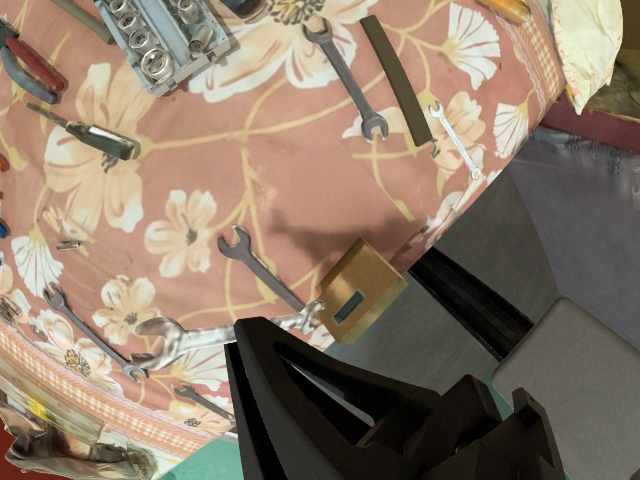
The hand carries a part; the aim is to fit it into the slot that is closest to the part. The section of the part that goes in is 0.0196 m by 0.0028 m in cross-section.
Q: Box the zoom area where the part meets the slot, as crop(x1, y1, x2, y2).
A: crop(250, 250, 400, 400)
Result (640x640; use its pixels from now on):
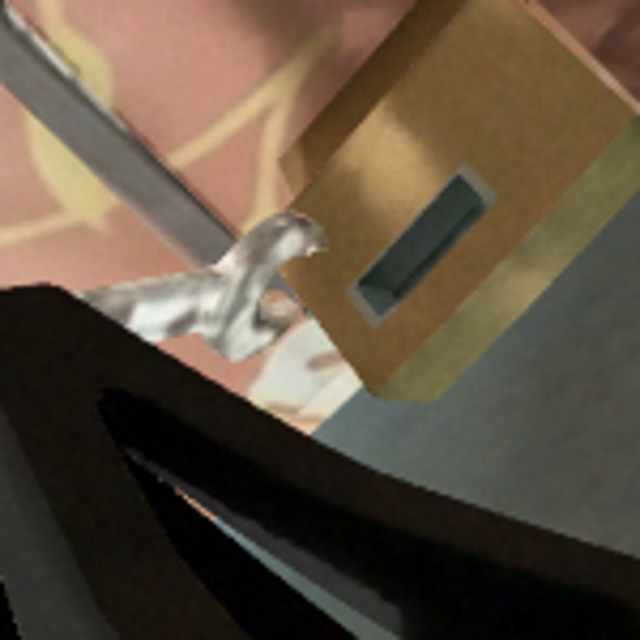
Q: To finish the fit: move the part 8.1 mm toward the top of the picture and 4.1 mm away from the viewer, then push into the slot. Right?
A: Not yet. Swing the part's tail end 14° toward the top of the picture and 6° away from the viewer, pivoting on its leading end. Twist it 17° clockwise, as seen from its tail end. Then make that move, and guide it straight in.
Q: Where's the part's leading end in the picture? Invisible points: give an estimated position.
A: (306, 276)
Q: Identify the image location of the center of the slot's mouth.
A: (419, 246)
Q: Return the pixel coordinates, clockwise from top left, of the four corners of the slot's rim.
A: (458, 172), (487, 204), (380, 319), (354, 285)
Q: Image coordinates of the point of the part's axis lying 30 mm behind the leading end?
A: (156, 308)
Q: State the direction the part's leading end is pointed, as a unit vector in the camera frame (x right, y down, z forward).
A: [0.53, 0.10, 0.84]
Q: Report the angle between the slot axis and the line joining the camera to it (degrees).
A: 31°
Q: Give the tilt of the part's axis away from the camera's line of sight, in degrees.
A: 33°
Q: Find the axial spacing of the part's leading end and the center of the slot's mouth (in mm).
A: 31.8 mm
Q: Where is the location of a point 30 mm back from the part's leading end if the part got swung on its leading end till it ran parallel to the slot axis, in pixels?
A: (147, 237)
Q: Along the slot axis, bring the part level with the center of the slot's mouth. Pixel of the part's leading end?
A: (428, 304)
